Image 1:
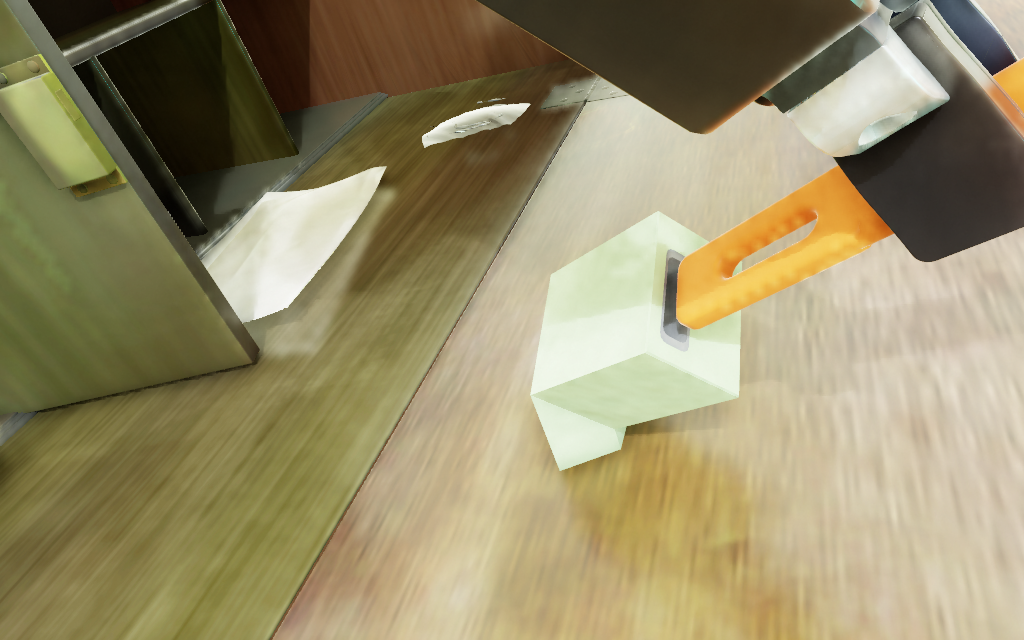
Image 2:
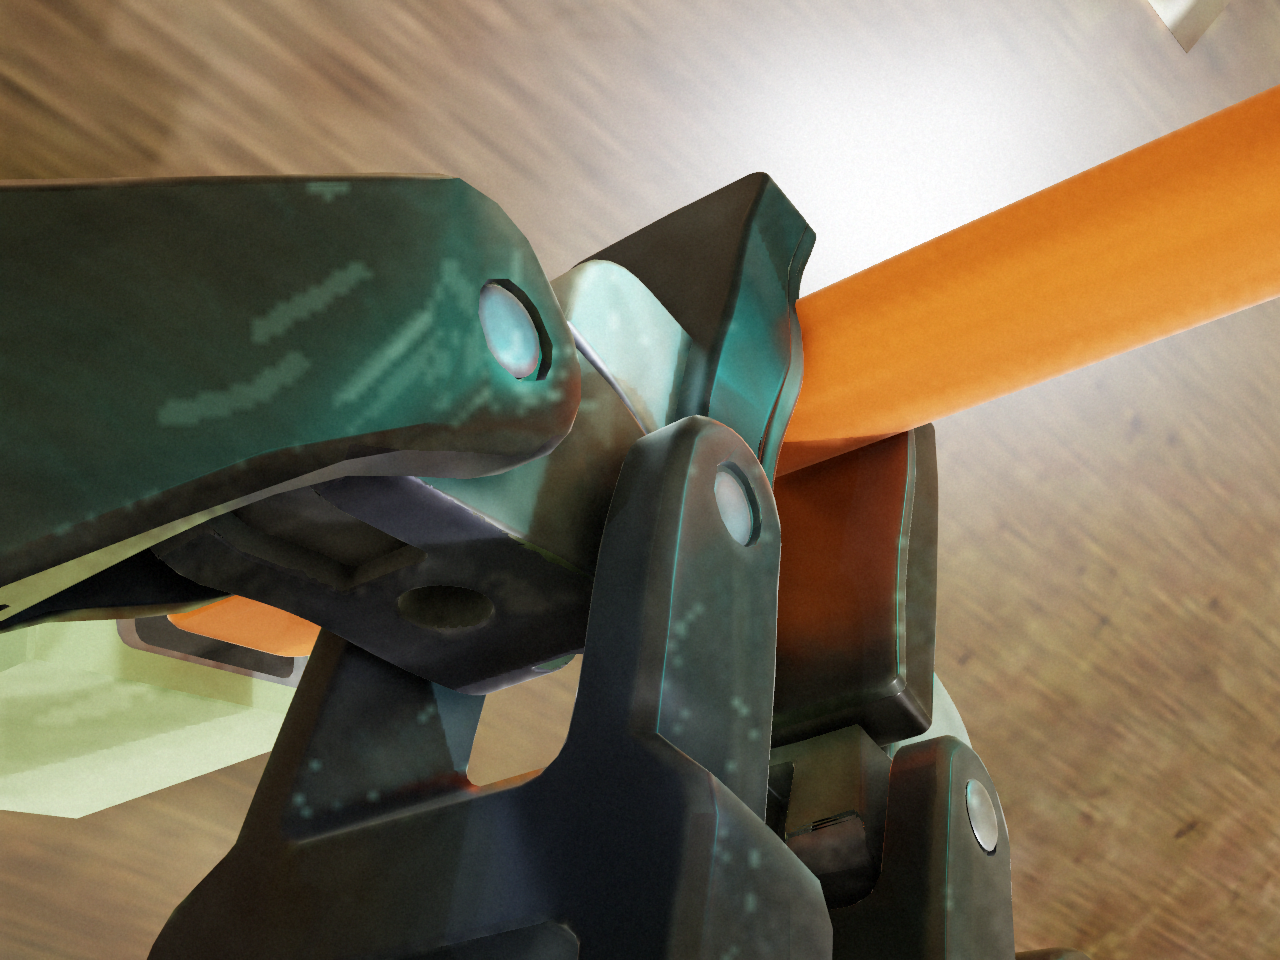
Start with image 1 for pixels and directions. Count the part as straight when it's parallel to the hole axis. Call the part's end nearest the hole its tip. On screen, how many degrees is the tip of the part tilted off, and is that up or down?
4°, down

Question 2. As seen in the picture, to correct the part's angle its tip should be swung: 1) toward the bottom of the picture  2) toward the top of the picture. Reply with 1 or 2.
2

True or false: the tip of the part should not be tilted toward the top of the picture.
False
